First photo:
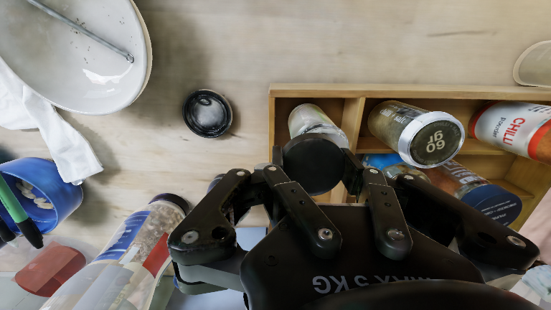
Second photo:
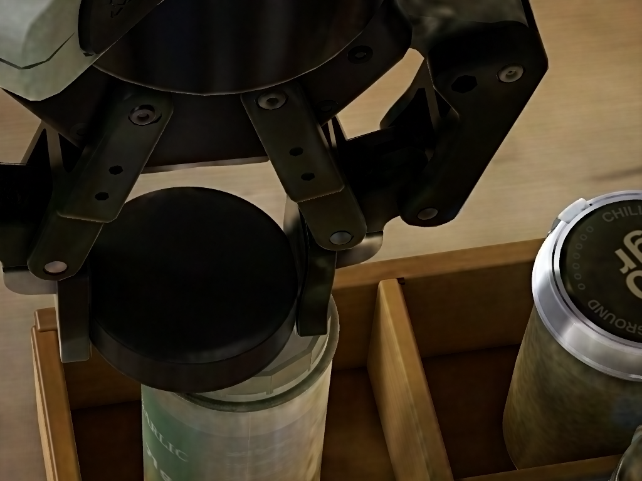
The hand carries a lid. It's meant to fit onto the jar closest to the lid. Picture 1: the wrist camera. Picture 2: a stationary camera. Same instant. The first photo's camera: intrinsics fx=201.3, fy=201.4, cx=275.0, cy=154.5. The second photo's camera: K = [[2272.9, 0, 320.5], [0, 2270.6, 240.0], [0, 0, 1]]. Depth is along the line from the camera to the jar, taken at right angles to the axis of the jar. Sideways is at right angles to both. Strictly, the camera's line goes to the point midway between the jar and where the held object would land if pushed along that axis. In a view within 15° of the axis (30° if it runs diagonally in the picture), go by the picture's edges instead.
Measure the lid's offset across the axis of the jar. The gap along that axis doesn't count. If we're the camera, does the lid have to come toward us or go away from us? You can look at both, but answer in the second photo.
away from us
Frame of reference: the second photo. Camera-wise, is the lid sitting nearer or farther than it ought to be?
nearer
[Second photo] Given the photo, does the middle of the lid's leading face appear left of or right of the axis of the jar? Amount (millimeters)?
11.4 mm left
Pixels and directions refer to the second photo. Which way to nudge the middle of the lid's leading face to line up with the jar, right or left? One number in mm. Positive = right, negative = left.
11.4
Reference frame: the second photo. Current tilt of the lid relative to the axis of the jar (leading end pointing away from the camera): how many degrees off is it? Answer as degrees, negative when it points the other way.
-1
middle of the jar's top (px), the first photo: [323, 156]
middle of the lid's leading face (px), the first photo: [309, 162]
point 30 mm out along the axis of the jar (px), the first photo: [333, 174]
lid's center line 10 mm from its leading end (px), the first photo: [312, 168]
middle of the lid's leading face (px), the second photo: [189, 302]
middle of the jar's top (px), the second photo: [238, 299]
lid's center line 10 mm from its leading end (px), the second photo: [190, 277]
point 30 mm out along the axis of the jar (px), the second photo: [240, 225]
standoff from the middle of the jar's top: 6.0 mm
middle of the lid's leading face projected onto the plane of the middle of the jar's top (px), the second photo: [189, 316]
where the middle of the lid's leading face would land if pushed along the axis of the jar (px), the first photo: [308, 158]
